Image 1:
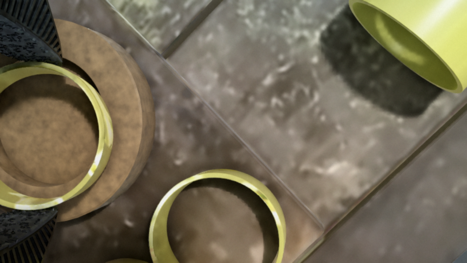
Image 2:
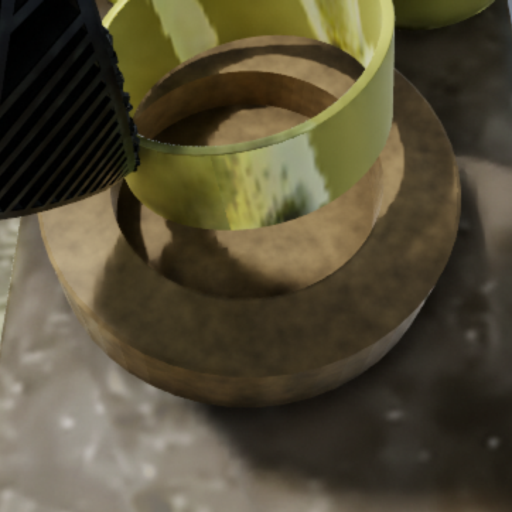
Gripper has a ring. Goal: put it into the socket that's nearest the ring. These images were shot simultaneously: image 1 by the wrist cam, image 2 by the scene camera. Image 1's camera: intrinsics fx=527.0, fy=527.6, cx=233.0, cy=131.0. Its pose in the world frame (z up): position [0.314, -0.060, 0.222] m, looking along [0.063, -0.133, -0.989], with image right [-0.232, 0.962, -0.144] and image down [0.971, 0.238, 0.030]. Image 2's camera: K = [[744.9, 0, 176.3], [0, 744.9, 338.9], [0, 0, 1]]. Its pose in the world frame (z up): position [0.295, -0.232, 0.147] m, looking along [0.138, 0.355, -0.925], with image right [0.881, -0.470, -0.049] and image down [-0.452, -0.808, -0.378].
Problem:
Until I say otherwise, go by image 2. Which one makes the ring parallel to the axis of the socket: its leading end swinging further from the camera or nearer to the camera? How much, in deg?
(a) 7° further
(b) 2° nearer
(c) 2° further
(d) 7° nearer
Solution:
a
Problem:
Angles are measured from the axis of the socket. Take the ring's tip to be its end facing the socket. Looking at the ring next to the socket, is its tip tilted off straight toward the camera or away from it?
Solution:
Its tip is tilted off toward the camera.
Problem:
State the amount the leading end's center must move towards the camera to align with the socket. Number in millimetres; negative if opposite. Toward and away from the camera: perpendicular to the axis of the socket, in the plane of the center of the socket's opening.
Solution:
7.4
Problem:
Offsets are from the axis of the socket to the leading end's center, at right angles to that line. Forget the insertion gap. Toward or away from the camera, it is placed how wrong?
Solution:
Too far away from the camera
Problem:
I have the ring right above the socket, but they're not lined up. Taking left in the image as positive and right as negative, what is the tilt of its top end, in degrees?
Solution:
11°
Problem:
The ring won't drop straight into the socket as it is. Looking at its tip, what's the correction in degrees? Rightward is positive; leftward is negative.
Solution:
-11°
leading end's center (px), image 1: (46, 135)
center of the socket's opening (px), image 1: (43, 121)
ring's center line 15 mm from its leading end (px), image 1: (34, 135)
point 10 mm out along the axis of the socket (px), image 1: (29, 121)
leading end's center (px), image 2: (250, 124)
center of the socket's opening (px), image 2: (245, 177)
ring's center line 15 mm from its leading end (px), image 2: (238, 61)
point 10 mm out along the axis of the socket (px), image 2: (247, 145)
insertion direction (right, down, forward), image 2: [0.05, 0.38, 0.92]
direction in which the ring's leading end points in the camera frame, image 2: [0.23, 0.49, 0.84]
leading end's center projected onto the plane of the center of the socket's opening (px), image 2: (249, 145)
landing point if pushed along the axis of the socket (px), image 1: (54, 135)
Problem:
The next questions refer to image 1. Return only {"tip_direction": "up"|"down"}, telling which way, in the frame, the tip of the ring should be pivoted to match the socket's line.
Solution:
{"tip_direction": "up"}
